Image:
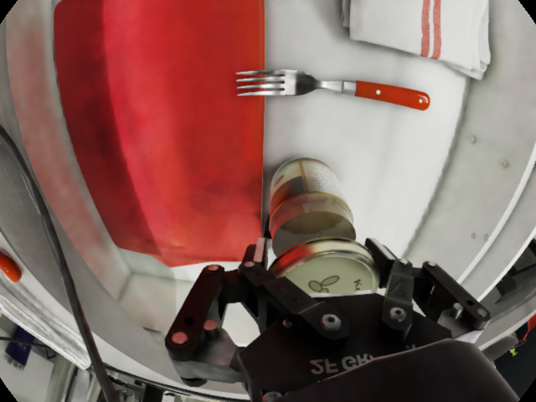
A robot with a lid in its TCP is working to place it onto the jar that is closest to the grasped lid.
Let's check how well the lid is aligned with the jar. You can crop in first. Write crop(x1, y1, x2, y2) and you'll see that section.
crop(190, 170, 410, 390)
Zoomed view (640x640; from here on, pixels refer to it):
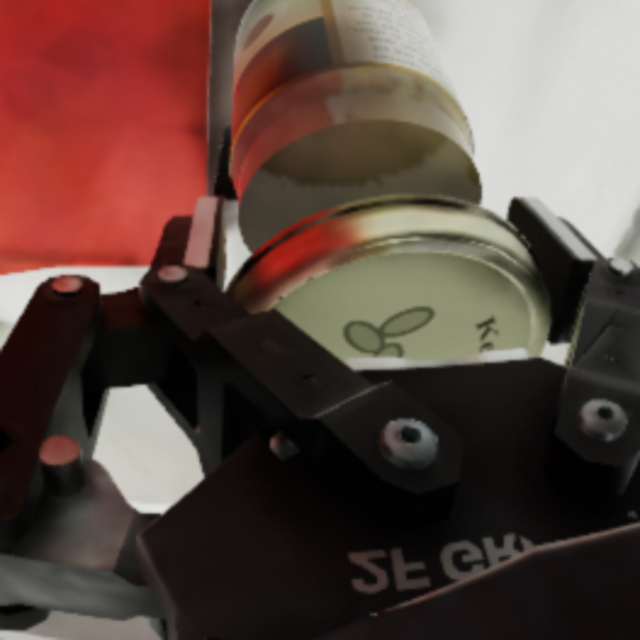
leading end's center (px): (382, 328)
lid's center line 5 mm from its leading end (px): (386, 344)
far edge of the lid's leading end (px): (396, 419)
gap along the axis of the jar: 39.0 mm
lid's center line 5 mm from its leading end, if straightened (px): (385, 347)
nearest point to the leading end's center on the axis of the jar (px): (380, 338)
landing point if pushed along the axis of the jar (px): (363, 206)

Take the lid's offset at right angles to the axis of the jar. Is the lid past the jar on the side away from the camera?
No

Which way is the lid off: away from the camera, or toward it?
toward

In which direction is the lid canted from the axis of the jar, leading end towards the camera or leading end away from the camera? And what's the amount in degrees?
away, 10 degrees

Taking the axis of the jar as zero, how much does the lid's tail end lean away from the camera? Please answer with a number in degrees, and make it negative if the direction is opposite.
-10

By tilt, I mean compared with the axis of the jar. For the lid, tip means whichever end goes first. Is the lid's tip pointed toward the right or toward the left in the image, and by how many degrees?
Toward the left, 2°

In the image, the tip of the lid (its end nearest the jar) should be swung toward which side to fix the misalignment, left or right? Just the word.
right
